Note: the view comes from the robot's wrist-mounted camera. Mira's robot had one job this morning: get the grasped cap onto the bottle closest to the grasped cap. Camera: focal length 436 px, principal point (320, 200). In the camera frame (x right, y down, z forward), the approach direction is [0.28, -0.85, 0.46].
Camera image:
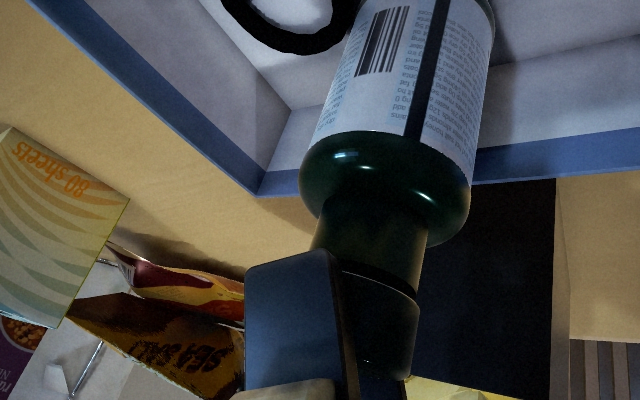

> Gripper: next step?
Swing the grasped cap's rear end 4° toward the camera, pivoting on its leading end. Shift the grasped cap 2.8 mm right. Then push it straight on.
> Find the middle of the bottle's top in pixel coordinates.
(358, 283)
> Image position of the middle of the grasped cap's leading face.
(345, 291)
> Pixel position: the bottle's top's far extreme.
(353, 298)
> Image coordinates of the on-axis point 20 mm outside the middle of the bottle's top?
(339, 358)
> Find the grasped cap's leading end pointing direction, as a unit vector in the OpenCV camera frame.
[0.27, -0.88, 0.40]
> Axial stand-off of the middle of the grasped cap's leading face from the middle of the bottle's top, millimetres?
3.3 mm
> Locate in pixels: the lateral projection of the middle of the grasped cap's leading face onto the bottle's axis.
(355, 294)
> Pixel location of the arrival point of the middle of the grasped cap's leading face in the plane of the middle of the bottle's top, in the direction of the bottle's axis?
(348, 280)
